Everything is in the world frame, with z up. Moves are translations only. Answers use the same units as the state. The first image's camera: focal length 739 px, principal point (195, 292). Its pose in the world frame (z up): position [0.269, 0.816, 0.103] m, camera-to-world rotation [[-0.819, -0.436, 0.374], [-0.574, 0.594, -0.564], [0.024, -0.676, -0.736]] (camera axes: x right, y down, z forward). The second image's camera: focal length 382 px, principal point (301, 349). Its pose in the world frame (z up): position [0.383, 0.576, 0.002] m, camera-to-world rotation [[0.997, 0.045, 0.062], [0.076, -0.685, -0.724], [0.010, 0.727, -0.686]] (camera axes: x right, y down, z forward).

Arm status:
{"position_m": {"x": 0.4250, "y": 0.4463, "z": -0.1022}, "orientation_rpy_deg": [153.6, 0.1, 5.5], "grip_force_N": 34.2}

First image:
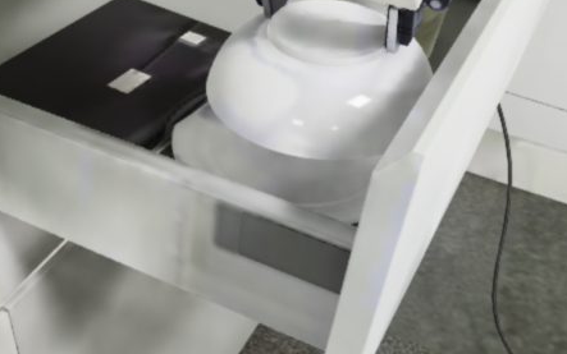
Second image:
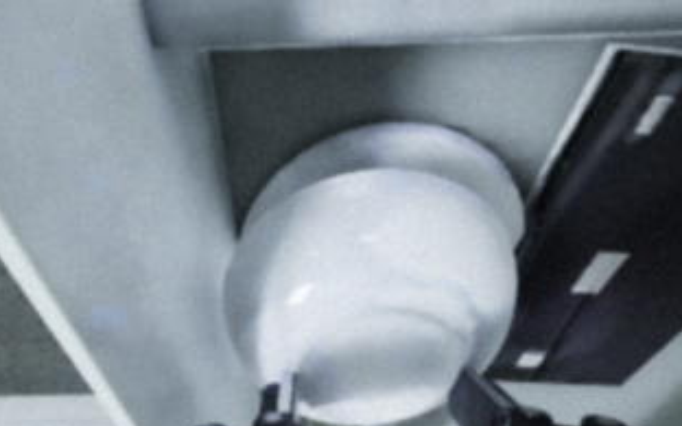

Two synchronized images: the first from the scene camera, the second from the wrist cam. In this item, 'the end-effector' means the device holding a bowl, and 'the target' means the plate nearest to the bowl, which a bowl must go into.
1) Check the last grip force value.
34.2 N
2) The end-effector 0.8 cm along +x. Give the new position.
{"x": 0.4330, "y": 0.4463, "z": -0.1022}
